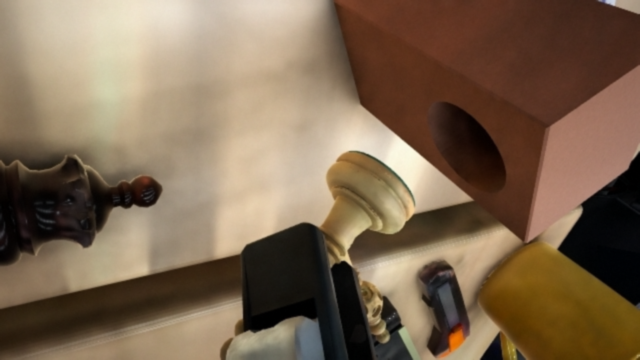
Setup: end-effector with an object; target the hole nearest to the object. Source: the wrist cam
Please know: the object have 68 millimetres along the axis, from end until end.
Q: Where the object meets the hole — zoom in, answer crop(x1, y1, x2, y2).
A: crop(210, 0, 540, 330)
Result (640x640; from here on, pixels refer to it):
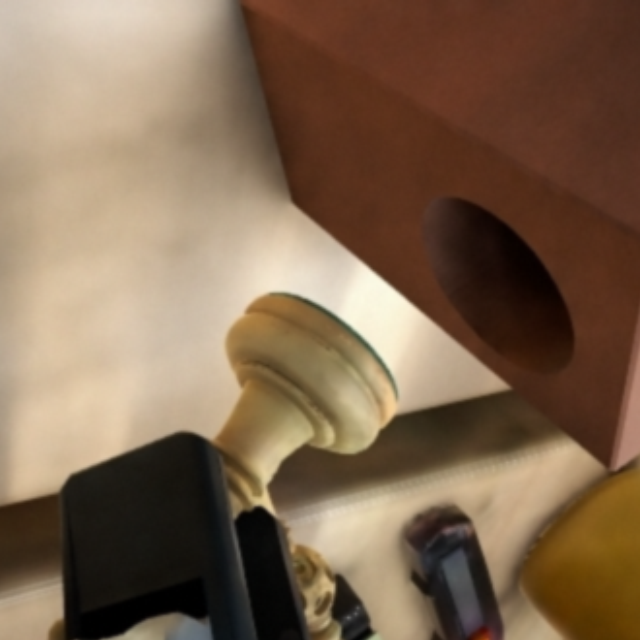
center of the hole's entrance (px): x=491, y=286
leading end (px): x=325, y=352
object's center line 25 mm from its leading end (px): x=227, y=469
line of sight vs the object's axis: 67 degrees
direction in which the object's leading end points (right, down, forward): [0.64, -0.70, 0.31]
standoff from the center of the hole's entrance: 20 mm
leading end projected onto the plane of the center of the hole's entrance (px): x=423, y=287
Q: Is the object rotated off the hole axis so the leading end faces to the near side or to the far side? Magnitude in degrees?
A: far side, 9 degrees
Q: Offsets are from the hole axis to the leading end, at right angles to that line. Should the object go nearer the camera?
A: Yes
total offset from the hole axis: 21 mm
